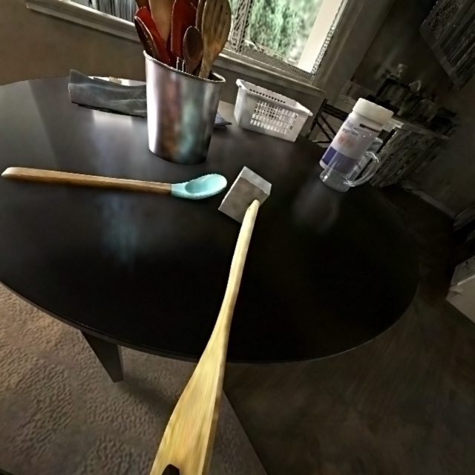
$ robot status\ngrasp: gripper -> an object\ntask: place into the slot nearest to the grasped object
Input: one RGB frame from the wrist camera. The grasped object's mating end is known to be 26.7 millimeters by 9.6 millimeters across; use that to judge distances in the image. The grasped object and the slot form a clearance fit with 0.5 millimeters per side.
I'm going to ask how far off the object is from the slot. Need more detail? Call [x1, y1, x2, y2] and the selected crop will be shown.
[200, 170, 300, 270]
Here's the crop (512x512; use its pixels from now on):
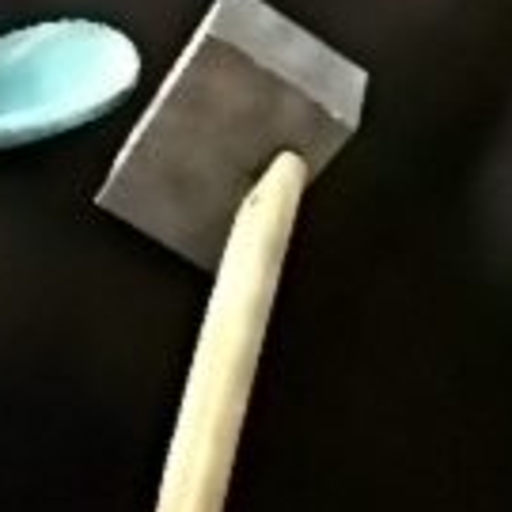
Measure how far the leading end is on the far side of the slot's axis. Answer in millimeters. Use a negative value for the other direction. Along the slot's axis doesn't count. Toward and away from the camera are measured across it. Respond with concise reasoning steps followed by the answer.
Leading end at x=274, y=185, slot at x=267, y=175
Gap along the axis ≈ 18.5 mm
Pushed straight in, it lands at x=283, y=153
Its miss has a component of 25.0 px toward the camera
Scale that way ≈ 2.77 px/mm
Offset = 25.0 / 2.77 = 9.0 mm
Answer: -9.0
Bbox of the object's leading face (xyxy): [243, 150, 305, 218]
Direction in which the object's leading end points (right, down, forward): [0.20, -0.65, 0.73]
